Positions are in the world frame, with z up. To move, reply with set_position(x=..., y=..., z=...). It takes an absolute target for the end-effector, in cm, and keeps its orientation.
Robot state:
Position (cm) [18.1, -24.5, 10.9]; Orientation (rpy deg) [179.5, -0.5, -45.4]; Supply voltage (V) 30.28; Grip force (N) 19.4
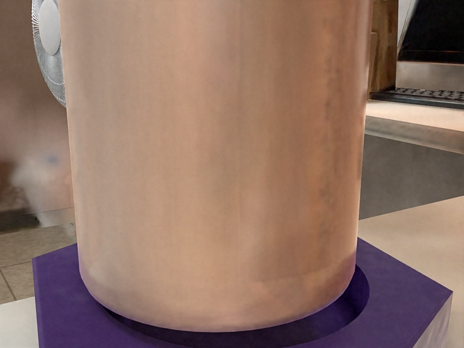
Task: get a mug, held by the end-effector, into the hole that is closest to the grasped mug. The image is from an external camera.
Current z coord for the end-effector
10.9

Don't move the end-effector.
set_position(x=18.1, y=-24.5, z=10.9)

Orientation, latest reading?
[179.5, -0.5, -45.4]

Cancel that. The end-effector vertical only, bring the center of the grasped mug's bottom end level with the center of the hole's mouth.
set_position(x=18.1, y=-24.5, z=10.4)
